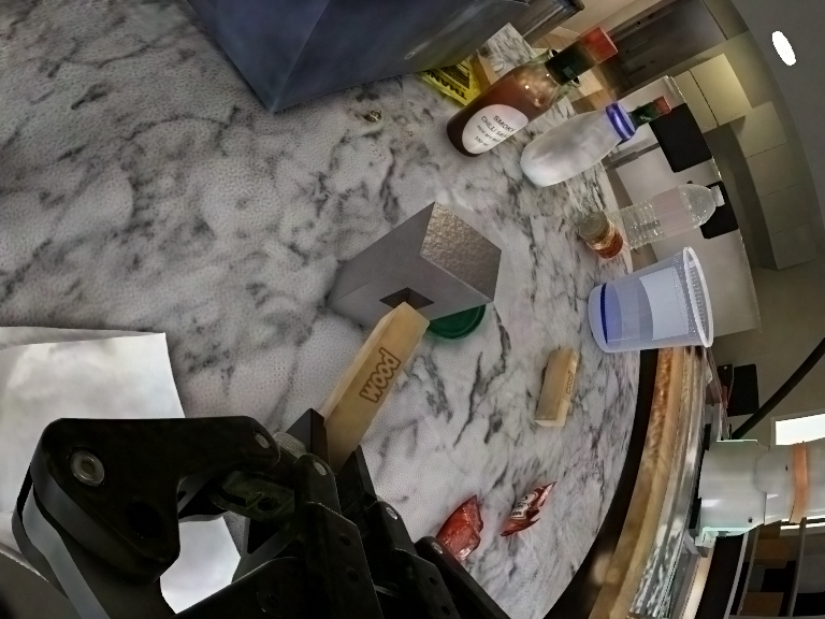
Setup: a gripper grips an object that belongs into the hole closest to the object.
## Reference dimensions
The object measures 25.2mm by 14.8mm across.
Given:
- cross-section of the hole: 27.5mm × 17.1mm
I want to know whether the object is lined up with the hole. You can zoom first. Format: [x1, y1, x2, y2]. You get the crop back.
[210, 150, 570, 510]
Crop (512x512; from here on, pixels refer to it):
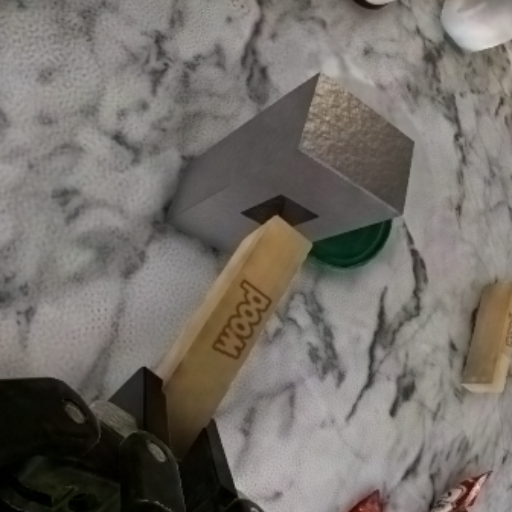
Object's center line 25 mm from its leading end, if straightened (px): (256, 314)

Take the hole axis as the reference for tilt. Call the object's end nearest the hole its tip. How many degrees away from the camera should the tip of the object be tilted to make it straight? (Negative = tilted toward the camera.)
-9°

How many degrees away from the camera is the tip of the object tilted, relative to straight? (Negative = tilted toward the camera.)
9°
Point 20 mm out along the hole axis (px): (263, 265)

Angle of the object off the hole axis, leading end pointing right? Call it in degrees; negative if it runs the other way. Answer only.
14

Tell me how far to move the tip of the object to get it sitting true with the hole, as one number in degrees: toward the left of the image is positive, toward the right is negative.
14°

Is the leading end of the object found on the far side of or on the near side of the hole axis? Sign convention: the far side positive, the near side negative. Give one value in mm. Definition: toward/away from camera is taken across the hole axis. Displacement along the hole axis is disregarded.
-15.0
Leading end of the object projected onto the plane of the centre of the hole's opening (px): (289, 198)
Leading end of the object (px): (277, 241)

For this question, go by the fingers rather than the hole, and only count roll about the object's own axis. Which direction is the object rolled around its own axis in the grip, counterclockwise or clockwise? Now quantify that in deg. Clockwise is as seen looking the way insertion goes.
10° counterclockwise

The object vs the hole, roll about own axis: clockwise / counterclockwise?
Counterclockwise

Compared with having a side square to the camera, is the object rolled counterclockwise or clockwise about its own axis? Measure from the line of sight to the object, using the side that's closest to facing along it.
Clockwise
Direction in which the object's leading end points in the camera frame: [0.45, -0.72, 0.53]
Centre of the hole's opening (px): (278, 214)
